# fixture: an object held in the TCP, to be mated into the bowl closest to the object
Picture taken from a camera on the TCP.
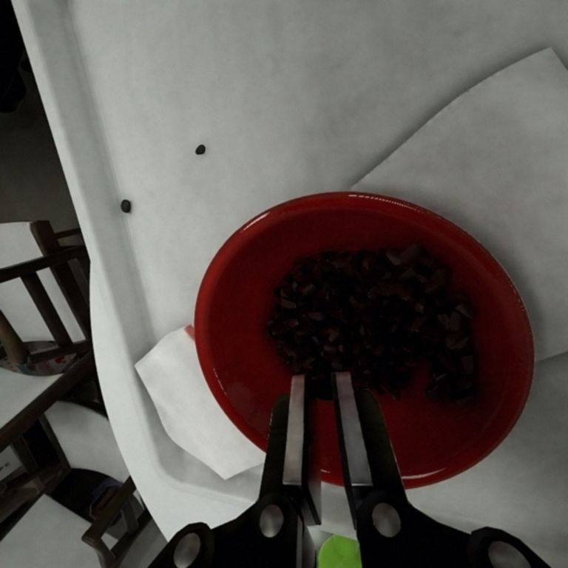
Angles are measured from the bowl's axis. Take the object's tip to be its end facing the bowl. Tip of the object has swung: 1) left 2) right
1
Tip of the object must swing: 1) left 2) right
2
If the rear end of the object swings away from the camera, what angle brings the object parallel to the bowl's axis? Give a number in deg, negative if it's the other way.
-0.4
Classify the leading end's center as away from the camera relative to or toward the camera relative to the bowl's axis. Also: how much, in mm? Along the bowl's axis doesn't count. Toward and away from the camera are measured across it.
toward, 10 mm
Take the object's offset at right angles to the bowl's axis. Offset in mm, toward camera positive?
10 mm
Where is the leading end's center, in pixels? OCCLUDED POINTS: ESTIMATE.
[324, 386]
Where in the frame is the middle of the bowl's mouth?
[334, 363]
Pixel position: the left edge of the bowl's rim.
[205, 322]
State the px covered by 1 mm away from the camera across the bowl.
1.7
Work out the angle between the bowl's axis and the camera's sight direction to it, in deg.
33.0 degrees
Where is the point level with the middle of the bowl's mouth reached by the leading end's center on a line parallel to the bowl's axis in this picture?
[335, 345]
